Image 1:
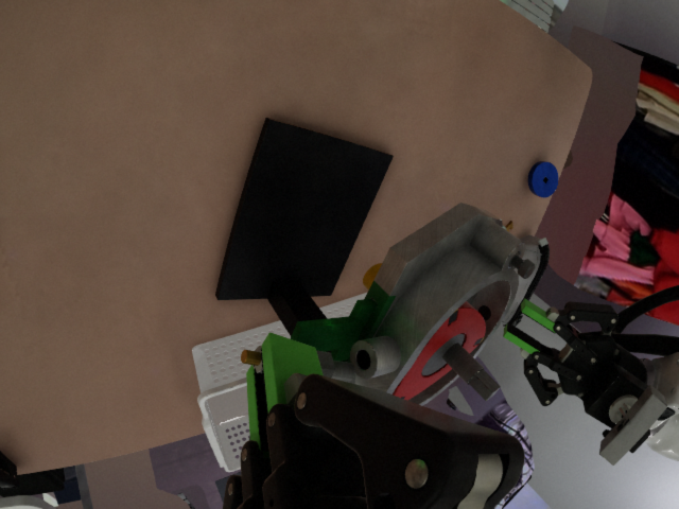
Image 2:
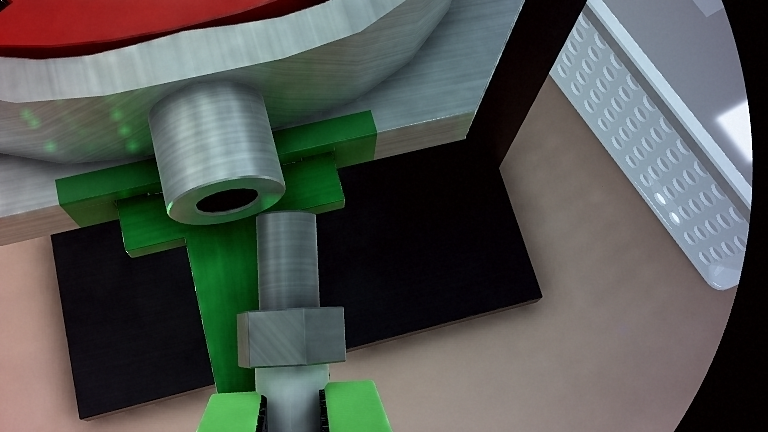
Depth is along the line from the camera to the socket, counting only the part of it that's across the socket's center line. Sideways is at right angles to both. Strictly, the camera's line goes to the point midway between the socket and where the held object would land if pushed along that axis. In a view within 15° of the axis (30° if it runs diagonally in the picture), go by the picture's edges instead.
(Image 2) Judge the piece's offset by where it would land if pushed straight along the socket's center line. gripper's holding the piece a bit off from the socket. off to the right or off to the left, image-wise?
to the right

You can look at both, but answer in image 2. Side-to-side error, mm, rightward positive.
9 mm

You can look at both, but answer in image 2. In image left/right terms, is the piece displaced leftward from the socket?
No

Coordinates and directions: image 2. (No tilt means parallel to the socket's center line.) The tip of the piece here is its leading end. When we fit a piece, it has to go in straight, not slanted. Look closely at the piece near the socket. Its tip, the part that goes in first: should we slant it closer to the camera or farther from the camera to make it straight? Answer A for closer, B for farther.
B

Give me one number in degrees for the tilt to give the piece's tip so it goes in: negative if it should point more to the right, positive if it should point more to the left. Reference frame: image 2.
+11°

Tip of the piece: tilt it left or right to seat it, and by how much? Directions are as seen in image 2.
Left by 11°

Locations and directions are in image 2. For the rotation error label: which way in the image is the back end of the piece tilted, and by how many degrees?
Left, 11°
